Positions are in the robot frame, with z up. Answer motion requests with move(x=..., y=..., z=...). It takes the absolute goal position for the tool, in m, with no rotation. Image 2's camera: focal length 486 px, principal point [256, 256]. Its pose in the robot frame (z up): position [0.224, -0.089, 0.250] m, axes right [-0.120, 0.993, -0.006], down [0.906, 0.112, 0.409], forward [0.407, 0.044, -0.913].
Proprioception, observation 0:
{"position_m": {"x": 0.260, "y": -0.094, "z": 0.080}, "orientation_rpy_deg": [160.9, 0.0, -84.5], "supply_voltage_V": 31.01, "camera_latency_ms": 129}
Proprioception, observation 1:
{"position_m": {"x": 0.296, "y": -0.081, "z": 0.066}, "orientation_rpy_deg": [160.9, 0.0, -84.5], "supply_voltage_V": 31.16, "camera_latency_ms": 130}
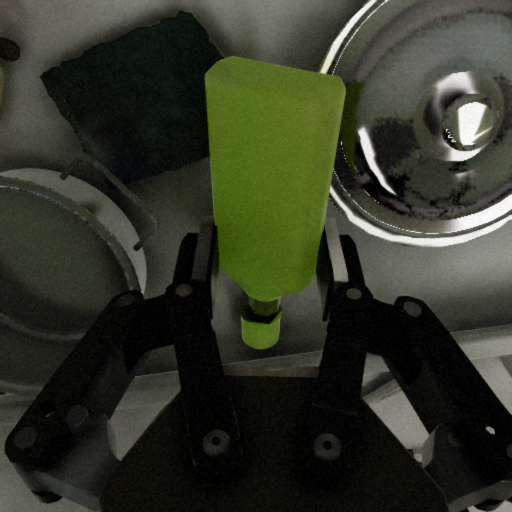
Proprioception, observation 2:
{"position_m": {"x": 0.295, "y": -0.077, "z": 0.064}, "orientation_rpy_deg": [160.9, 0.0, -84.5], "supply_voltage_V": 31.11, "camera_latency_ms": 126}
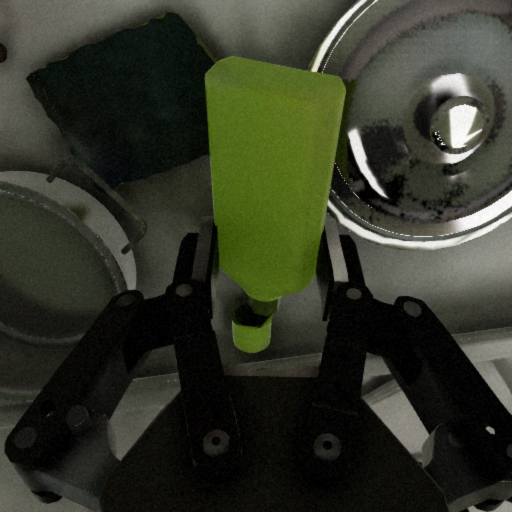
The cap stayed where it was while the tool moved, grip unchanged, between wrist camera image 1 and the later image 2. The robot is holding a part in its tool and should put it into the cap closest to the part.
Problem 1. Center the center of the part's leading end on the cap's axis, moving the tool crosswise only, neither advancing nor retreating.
move(x=0.296, y=-0.083, z=0.067)
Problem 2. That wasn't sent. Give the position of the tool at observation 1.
{"x": 0.296, "y": -0.081, "z": 0.066}
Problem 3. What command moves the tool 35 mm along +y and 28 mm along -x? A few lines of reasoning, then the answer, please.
Now at {"x": 0.295, "y": -0.077, "z": 0.064}
Move by {"x": -0.028, "y": 0.035, "z": 0.000}
x: 0.295 - 0.028 = 0.267
y: -0.077 + 0.035 = -0.042
z: 0.064 + 0.000 = 0.064
Answer: move(x=0.267, y=-0.042, z=0.064)
